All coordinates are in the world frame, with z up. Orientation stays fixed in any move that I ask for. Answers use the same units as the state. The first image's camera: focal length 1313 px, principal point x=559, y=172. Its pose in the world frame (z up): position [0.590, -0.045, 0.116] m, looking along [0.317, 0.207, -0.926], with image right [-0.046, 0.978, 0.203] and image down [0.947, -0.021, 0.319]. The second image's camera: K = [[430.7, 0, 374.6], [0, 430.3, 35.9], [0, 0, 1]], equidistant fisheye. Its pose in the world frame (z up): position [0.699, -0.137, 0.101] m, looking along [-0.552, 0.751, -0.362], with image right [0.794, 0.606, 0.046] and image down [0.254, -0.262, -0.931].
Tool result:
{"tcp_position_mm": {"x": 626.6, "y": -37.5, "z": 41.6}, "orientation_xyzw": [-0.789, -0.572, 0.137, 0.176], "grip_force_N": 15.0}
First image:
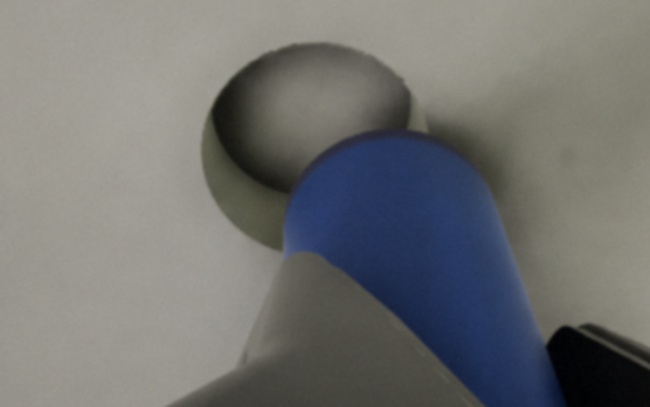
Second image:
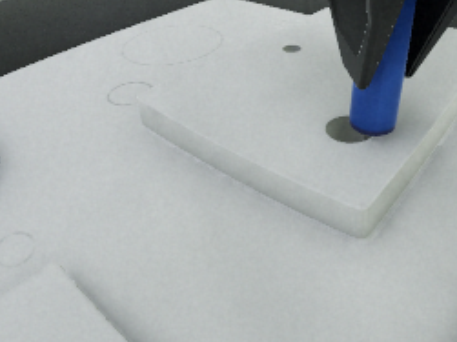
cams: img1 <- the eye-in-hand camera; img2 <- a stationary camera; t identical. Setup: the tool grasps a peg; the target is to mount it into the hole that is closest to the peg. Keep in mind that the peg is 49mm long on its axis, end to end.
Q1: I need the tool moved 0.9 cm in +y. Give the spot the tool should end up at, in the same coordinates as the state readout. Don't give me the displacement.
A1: {"x": 626.6, "y": -28.5, "z": 41.6}
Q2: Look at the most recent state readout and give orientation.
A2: [-0.789, -0.572, 0.137, 0.176]
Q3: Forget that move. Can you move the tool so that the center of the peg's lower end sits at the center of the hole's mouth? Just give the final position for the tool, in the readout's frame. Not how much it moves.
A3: {"x": 621.4, "y": -42.8, "z": 39.6}
